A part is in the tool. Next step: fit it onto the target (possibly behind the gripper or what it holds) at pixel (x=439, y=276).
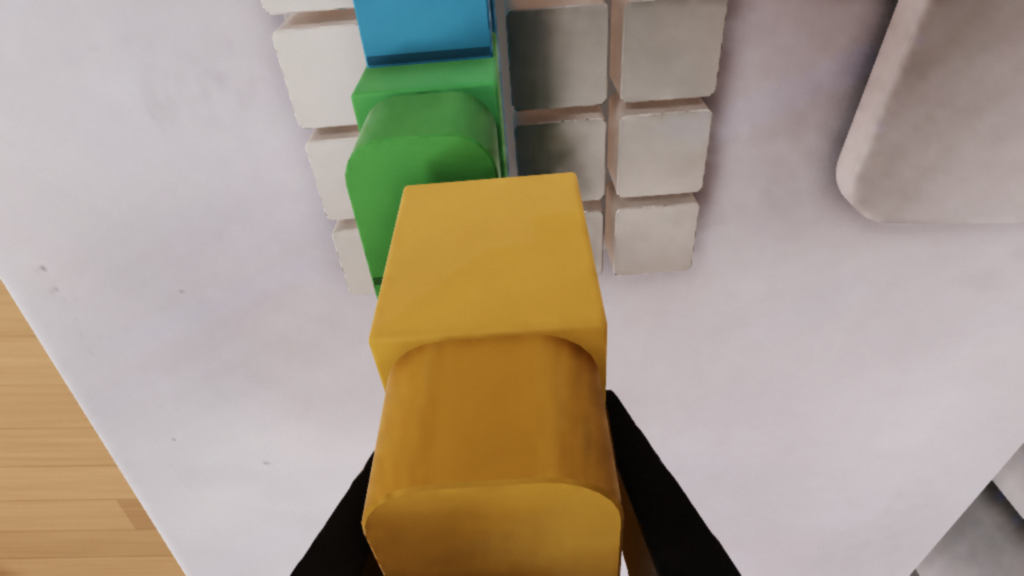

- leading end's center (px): (505, 312)
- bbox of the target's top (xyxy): [344, 133, 514, 381]
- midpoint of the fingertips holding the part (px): (506, 398)
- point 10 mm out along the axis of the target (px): (435, 308)
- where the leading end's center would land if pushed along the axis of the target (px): (505, 298)
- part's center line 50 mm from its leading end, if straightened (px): (513, 550)
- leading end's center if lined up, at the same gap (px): (437, 290)

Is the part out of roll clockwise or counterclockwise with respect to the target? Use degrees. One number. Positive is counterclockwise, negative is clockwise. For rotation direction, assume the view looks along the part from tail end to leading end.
+1

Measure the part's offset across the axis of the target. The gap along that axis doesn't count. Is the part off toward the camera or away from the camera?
away from the camera

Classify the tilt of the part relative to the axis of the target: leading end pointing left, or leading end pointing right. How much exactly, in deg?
right, 1°

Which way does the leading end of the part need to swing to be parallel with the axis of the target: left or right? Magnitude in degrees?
left, 1°

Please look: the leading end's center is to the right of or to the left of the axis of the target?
right

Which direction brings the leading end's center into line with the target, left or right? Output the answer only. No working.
left

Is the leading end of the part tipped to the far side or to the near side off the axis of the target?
near side

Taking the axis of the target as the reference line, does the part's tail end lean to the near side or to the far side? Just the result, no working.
far side
